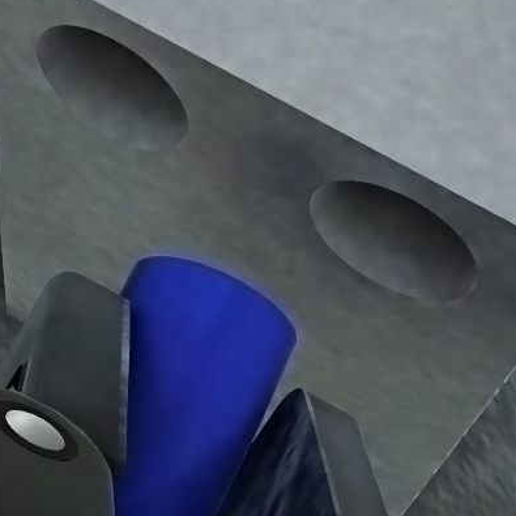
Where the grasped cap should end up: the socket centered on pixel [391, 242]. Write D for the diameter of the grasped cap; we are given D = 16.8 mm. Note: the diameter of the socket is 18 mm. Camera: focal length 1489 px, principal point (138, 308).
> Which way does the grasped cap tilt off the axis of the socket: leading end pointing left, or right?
Left

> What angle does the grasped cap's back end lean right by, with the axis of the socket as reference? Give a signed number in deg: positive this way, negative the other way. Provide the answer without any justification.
6

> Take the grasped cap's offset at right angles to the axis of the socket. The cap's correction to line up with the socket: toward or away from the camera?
Away

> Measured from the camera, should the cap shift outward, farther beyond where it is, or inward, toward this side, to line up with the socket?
Outward

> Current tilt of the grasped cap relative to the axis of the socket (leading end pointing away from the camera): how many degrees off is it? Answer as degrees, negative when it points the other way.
-4

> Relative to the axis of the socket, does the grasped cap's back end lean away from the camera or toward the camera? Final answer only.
Away

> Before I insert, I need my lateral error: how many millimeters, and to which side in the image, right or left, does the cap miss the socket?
11.2 mm, left

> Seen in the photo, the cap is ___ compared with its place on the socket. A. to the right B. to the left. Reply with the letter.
B
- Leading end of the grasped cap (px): (217, 300)
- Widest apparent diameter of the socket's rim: 186 px
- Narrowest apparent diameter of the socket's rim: 90 px
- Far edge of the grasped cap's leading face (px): (204, 325)
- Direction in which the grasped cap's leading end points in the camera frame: [0.43, -0.85, 0.30]
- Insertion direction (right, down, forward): [0.51, -0.78, 0.37]
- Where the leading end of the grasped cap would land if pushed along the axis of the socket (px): (298, 172)
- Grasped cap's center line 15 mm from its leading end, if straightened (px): (133, 430)
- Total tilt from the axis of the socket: 7°
